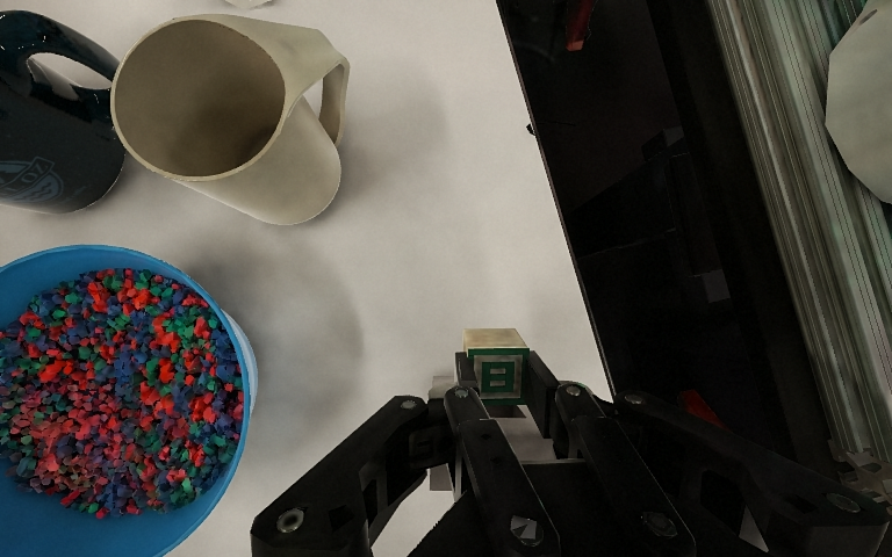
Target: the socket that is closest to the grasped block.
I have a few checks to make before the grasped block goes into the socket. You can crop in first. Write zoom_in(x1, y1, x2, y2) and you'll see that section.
zoom_in(460, 310, 620, 470)
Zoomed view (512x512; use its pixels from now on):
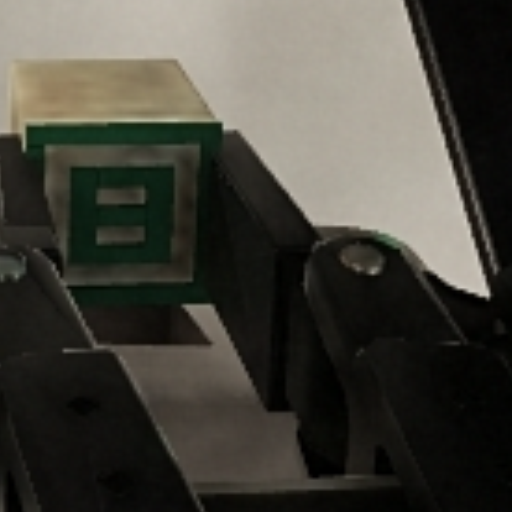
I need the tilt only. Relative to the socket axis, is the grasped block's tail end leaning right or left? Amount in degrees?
0°
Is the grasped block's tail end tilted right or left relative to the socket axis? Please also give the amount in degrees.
0°
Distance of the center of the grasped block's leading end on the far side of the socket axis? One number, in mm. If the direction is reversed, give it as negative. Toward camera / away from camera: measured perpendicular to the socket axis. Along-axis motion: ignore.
-7
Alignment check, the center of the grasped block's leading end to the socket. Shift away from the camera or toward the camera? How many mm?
7 mm away
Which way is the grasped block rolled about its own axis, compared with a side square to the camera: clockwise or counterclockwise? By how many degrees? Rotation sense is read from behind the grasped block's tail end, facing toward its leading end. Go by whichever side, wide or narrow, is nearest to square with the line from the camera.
10° counterclockwise
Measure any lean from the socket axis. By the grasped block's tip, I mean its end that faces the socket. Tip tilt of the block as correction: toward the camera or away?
As correction, the tip should be tilted 15° toward the camera.
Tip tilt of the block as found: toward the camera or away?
As found, the tip is tilted 15° away from the camera.
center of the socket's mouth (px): (101, 314)
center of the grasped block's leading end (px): (102, 256)
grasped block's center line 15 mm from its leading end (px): (105, 168)
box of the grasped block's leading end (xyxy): [7, 212, 214, 308]
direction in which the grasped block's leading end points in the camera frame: [0.00, 0.98, 0.20]
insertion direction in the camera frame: [-0.03, 1.00, -0.06]
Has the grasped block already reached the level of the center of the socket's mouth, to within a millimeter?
no
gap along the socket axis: 11 mm
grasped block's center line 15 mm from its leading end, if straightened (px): (104, 160)
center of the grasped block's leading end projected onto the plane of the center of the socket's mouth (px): (101, 327)
